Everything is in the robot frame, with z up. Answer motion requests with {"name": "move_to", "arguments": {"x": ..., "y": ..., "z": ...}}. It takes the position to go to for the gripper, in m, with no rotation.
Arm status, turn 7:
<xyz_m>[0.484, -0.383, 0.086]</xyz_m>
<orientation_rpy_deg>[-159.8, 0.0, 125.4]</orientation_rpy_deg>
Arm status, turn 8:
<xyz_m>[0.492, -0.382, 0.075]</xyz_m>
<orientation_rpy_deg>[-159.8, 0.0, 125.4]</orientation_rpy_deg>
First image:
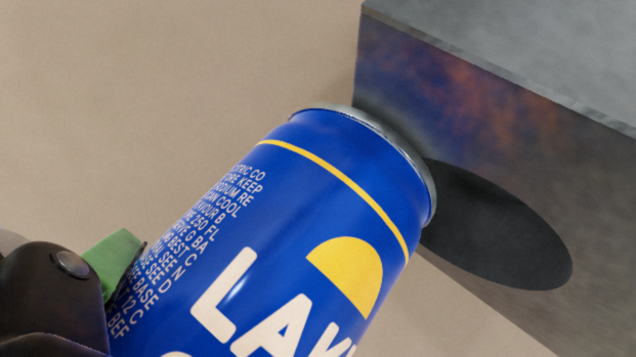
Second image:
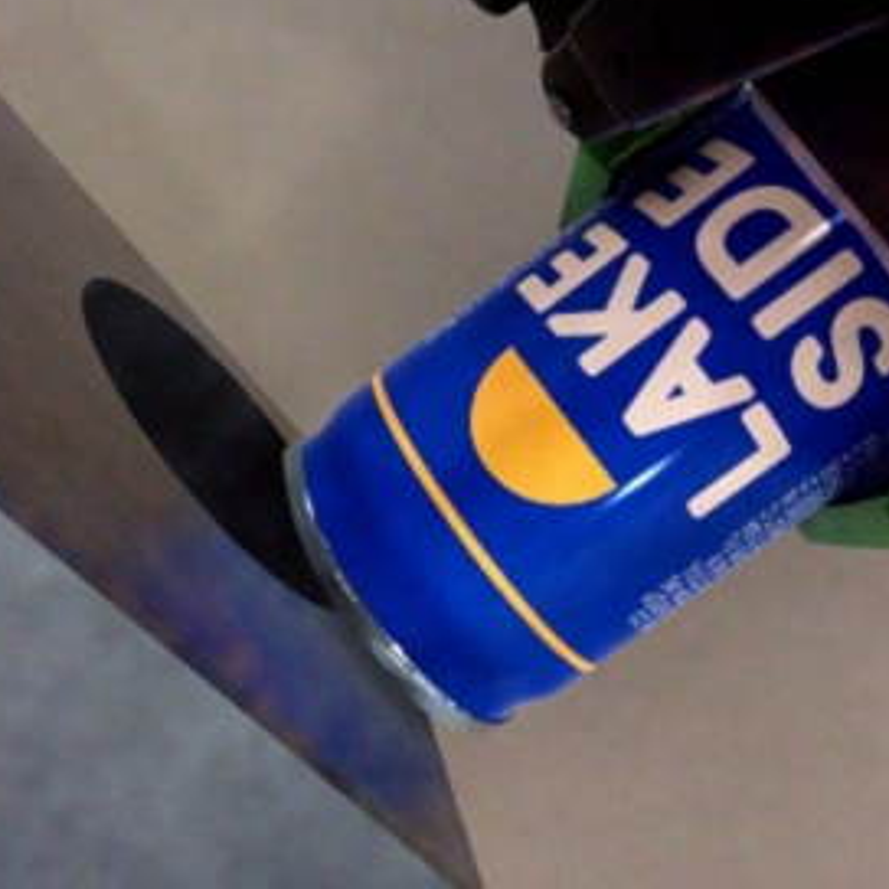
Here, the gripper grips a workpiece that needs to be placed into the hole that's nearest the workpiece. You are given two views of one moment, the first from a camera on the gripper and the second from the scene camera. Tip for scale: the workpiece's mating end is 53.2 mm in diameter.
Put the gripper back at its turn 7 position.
{"name": "move_to", "arguments": {"x": 0.484, "y": -0.383, "z": 0.086}}
